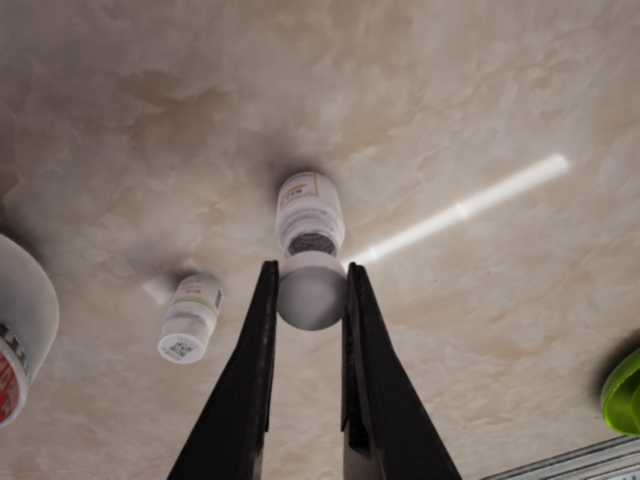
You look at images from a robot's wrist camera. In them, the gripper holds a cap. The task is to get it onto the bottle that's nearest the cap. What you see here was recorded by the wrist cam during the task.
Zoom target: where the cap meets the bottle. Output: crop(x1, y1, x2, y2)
crop(250, 190, 390, 330)
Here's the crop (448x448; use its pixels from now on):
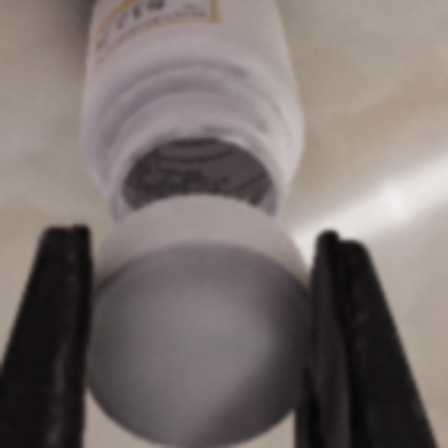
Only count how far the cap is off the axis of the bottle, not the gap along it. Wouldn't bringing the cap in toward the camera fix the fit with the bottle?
Yes
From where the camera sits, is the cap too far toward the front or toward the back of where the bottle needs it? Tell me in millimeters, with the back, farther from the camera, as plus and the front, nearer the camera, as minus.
+1.6 mm
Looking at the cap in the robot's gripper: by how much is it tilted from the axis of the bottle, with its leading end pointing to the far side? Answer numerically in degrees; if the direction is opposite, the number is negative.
10.3
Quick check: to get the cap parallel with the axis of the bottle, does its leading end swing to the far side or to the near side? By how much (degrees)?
10.3° to the near side
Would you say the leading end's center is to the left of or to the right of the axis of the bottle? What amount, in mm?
0.9 mm left
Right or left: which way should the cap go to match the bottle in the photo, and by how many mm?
Right, 0.9 mm
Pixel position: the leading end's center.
(197, 297)
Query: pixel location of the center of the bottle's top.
(197, 205)
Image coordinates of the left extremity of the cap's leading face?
(82, 305)
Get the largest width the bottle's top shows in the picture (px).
176
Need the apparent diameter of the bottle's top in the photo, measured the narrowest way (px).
144
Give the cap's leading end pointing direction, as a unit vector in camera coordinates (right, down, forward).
[-0.05, -0.37, 0.93]
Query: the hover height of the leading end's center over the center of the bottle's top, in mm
18.2
